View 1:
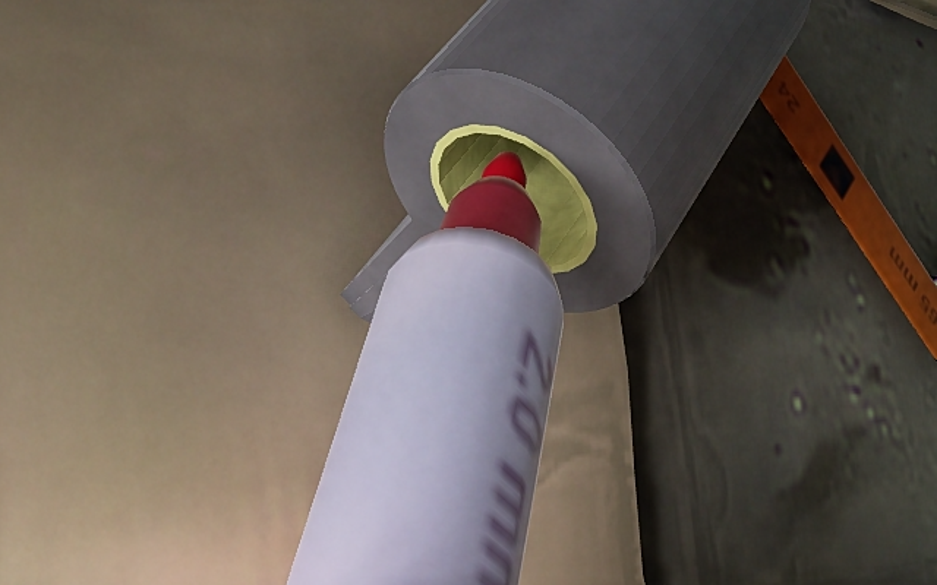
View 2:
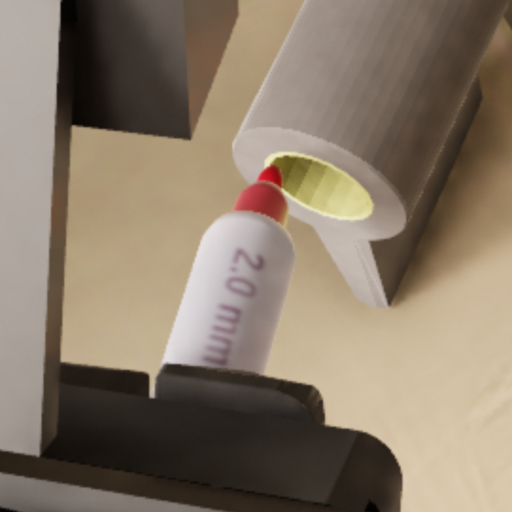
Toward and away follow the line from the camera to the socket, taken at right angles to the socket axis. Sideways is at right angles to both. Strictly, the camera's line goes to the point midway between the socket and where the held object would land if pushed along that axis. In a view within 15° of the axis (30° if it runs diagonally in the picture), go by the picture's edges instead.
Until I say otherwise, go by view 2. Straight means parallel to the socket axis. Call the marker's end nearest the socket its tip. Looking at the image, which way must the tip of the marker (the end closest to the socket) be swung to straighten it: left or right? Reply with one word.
right
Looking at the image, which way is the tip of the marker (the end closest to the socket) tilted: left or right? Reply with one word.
left
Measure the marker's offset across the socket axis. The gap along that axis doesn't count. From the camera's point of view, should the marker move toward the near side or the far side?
Toward the far side.
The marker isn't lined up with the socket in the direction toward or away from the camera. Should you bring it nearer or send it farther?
Farther
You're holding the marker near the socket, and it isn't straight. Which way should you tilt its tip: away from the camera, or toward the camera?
toward
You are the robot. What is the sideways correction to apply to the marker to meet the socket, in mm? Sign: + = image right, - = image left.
+8 mm
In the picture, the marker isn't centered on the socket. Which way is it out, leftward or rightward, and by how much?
Leftward, 8 mm
